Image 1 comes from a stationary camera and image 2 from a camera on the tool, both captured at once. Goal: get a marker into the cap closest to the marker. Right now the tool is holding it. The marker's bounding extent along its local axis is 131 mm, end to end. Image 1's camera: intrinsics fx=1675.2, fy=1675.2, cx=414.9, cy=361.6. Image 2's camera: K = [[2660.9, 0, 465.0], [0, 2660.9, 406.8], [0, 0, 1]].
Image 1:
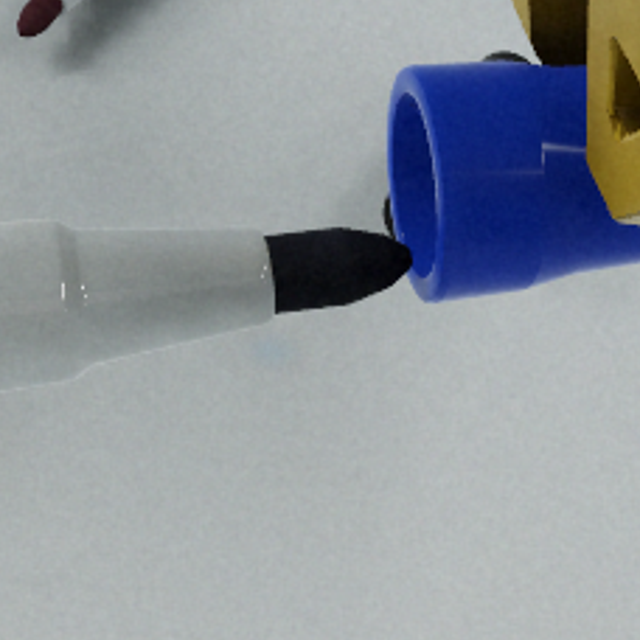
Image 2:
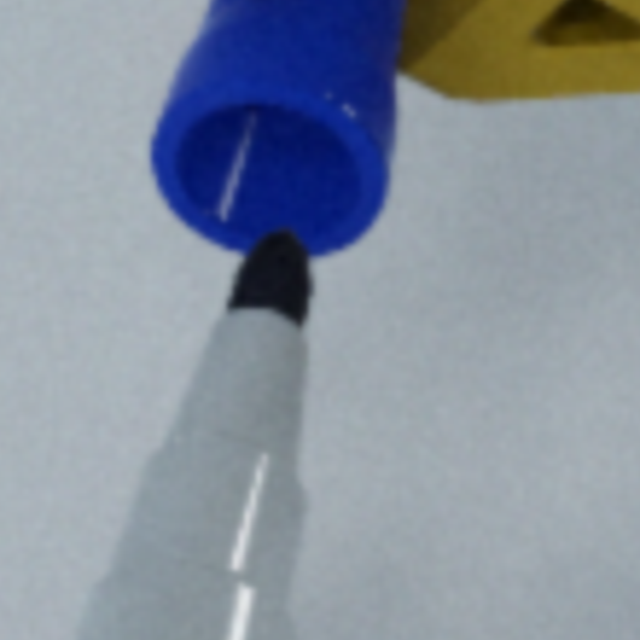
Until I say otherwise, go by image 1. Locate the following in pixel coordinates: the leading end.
[411, 257]
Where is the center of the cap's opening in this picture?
[412, 186]
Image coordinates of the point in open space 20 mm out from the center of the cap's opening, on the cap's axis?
[64, 220]
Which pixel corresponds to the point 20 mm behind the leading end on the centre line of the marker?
[64, 299]
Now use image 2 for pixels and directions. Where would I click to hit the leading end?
[285, 234]
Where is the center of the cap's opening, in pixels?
[268, 176]
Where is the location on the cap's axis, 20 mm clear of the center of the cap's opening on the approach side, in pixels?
[205, 431]
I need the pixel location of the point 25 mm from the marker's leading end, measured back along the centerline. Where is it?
[205, 566]
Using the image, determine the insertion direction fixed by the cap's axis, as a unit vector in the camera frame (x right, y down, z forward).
[0.11, -0.73, 0.68]
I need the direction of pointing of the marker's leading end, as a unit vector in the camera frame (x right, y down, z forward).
[0.12, -0.74, 0.66]
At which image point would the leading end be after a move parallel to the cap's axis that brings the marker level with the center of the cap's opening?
[287, 229]
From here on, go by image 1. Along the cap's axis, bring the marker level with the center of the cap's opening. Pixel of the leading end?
[419, 256]
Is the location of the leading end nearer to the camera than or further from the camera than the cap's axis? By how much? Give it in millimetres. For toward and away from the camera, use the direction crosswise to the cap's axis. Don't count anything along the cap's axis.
further, 0.1 mm
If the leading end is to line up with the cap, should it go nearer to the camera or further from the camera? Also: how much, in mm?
nearer, 0.1 mm
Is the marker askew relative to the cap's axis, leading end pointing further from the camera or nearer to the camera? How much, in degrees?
nearer, 1°
